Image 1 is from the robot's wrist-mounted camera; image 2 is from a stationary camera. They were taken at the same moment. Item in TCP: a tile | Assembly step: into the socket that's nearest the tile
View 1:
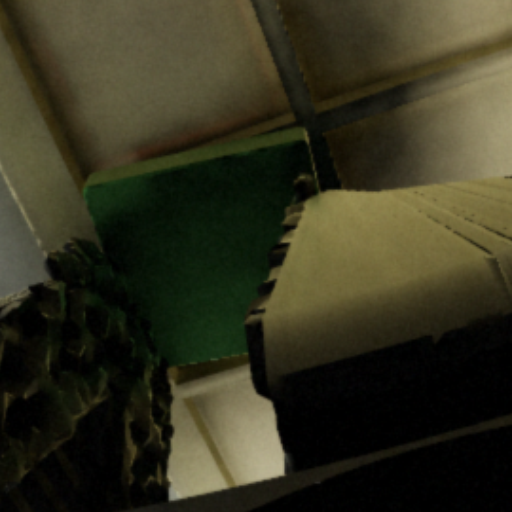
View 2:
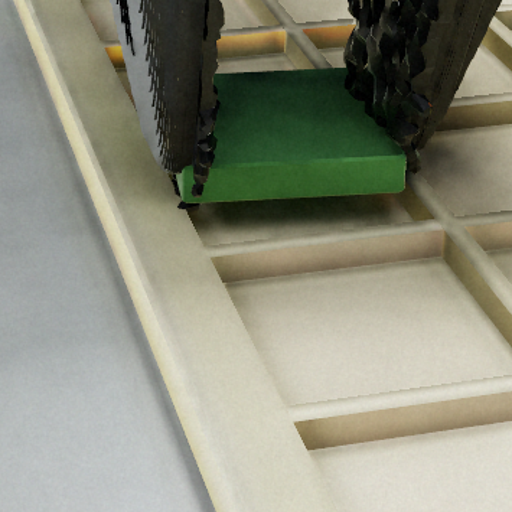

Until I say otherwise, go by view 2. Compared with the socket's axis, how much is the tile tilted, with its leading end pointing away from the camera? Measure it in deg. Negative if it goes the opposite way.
-0.3
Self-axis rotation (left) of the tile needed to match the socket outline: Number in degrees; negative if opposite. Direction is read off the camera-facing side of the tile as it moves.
-7.3
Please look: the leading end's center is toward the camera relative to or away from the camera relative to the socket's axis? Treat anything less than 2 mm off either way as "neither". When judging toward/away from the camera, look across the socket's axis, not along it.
Away
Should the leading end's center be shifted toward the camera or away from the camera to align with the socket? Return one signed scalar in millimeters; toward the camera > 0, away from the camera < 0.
+4.5
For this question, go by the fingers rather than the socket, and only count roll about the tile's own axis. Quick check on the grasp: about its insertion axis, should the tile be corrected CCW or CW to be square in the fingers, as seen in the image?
CCW
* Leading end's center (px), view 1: (221, 246)
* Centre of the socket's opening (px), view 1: (234, 273)
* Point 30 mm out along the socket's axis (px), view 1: (228, 429)
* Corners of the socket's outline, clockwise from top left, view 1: (88, 214), (303, 138), (371, 327), (175, 386)
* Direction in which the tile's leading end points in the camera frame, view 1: [0.05, -0.46, 0.88]
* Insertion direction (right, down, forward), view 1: [0.04, -0.47, 0.88]
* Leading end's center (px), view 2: (274, 148)
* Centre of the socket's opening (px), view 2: (285, 176)
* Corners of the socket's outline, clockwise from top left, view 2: (147, 137), (354, 116), (438, 220), (203, 246)
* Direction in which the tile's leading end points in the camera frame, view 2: [0.02, 0.93, 0.37]
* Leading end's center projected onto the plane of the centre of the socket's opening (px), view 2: (274, 158)
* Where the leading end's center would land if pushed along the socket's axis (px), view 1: (221, 241)
